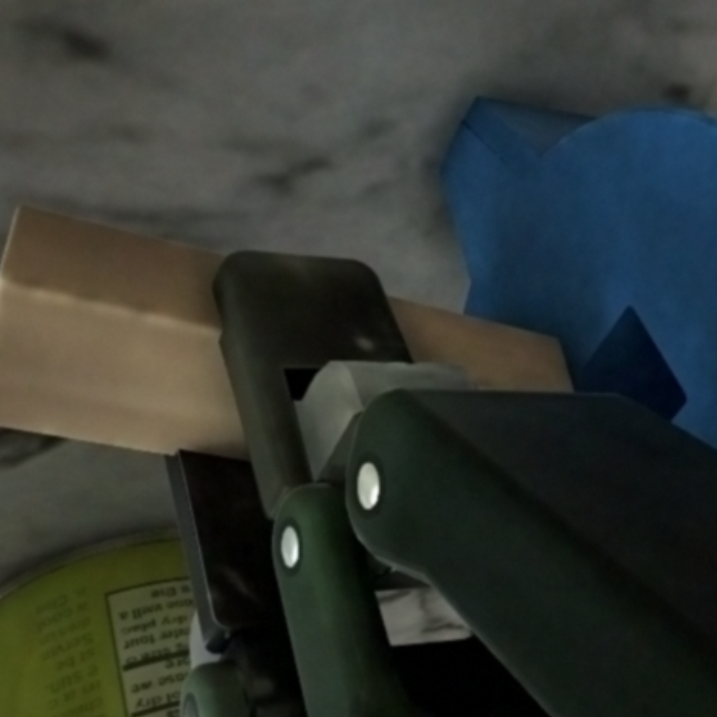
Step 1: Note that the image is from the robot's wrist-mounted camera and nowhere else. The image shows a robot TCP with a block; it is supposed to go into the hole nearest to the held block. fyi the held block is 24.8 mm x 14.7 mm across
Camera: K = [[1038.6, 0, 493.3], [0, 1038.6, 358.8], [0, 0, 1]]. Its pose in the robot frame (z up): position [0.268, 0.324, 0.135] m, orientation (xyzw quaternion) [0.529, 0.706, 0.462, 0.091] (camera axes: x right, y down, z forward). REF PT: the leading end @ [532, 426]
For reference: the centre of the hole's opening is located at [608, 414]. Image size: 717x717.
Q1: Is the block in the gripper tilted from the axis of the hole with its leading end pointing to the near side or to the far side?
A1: Near side
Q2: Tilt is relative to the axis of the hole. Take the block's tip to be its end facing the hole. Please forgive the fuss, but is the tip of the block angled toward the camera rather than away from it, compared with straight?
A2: Yes
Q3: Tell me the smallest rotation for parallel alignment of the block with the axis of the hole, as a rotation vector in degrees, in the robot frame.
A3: [-15, 0, 1]
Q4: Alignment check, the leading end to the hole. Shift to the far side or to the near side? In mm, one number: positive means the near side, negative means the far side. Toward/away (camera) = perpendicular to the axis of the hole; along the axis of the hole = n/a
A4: +15
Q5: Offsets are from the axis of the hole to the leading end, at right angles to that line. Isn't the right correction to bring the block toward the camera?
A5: Yes
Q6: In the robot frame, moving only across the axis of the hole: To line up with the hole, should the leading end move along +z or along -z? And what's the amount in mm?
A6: +z, 8 mm
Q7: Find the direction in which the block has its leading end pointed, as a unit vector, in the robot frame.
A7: [0.01, 0.97, 0.25]
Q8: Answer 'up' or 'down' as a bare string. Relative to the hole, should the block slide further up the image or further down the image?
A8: up
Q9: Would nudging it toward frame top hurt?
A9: No
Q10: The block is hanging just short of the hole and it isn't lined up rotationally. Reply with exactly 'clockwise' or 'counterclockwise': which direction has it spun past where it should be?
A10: counterclockwise
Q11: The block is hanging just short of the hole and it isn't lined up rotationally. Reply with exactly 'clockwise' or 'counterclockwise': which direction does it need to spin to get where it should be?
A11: clockwise
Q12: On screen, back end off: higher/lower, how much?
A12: Higher, 12°
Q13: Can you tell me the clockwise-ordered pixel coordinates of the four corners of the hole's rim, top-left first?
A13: [630, 302], [689, 399], [587, 521], [540, 427]
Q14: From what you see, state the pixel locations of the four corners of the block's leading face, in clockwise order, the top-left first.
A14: [560, 336], [581, 407], [504, 513], [490, 441]
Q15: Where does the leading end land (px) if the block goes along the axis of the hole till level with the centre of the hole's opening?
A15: [546, 425]
